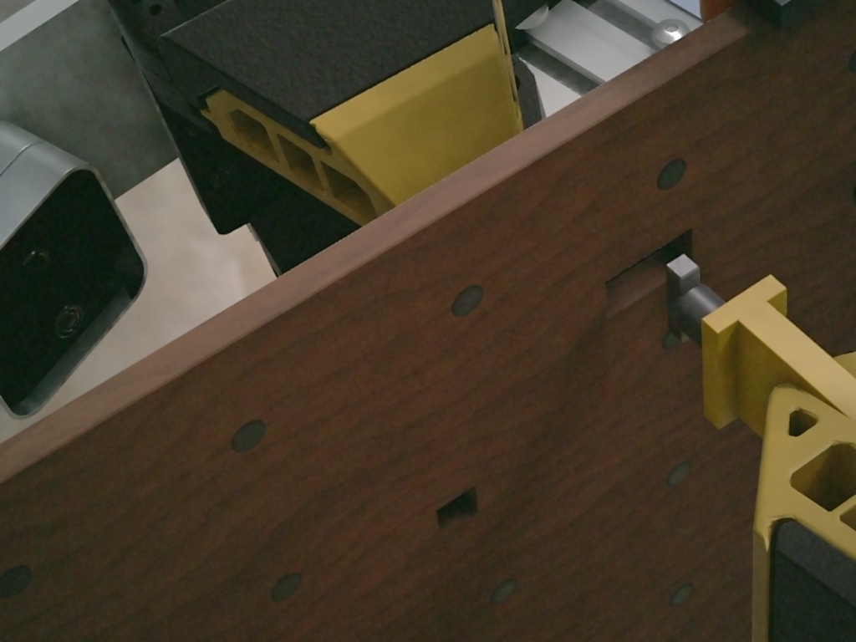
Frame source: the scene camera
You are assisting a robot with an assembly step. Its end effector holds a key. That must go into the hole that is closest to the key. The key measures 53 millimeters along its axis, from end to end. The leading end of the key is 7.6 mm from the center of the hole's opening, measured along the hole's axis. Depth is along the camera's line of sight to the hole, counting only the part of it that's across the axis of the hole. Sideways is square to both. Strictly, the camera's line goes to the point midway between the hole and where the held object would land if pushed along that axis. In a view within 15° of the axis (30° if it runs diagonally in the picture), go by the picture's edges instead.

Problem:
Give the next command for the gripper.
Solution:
Move the key 0.6 mm down in the image and 2.7 mm away from the camera. Then guide it straight in.
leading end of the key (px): (675, 291)
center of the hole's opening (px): (649, 273)
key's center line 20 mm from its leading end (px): (757, 365)
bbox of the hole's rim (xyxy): [605, 228, 692, 317]
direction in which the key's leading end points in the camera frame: [-0.58, -0.58, 0.57]
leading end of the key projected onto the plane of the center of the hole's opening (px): (645, 264)
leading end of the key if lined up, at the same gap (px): (679, 300)
